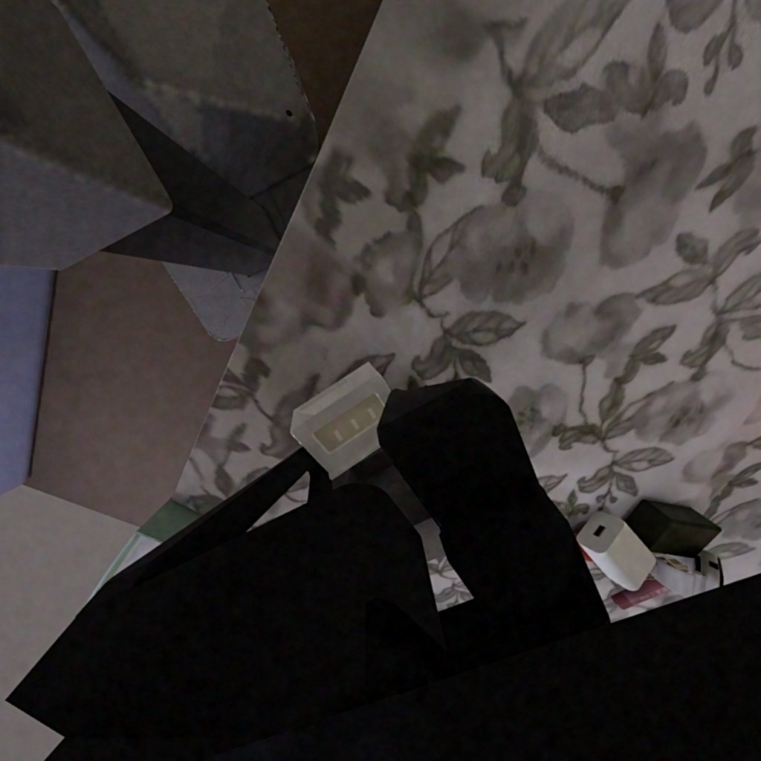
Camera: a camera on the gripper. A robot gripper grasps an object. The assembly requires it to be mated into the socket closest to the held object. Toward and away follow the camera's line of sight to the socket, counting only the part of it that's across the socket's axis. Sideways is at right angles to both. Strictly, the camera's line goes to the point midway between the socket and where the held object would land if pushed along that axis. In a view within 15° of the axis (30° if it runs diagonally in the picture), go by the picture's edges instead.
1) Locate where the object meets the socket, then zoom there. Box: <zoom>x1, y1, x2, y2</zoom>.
<zoom>280, 340, 490, 550</zoom>
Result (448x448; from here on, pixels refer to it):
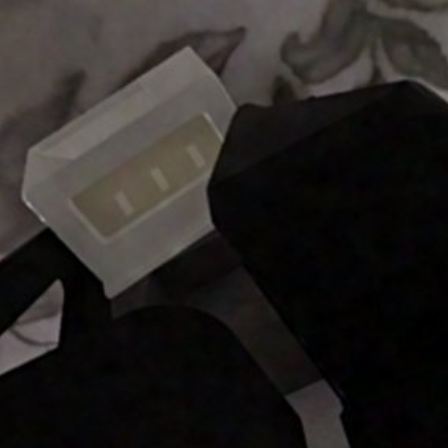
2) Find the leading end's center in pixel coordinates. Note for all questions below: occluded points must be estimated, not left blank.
(185, 212)
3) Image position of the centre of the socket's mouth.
(227, 267)
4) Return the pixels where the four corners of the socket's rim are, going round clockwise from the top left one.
(148, 272), (308, 188), (332, 260), (134, 358)
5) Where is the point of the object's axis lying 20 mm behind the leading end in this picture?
(143, 157)
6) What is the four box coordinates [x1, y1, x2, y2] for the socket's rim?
[134, 188, 332, 358]
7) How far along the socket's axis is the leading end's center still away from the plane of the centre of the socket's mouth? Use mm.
16.3 mm
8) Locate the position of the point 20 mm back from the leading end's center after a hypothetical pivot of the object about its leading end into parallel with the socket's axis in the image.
(140, 154)
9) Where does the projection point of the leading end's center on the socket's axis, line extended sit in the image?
(192, 222)
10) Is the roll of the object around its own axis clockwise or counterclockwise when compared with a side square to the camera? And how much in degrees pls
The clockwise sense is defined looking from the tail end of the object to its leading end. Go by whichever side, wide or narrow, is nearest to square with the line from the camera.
9° clockwise
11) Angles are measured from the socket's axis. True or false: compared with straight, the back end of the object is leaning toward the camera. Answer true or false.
true
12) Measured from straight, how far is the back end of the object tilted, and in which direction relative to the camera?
8°, toward the camera
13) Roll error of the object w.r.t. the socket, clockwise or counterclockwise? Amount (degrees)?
14° counterclockwise
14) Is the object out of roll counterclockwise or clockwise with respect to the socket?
counterclockwise
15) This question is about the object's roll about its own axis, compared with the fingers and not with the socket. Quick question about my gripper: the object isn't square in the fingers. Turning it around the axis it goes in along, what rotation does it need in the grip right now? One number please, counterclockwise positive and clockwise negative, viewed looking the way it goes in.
-12°
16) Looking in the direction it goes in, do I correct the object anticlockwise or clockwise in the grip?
clockwise
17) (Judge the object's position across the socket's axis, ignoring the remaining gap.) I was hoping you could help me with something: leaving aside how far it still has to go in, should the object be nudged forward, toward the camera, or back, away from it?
forward
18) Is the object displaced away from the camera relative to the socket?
Yes
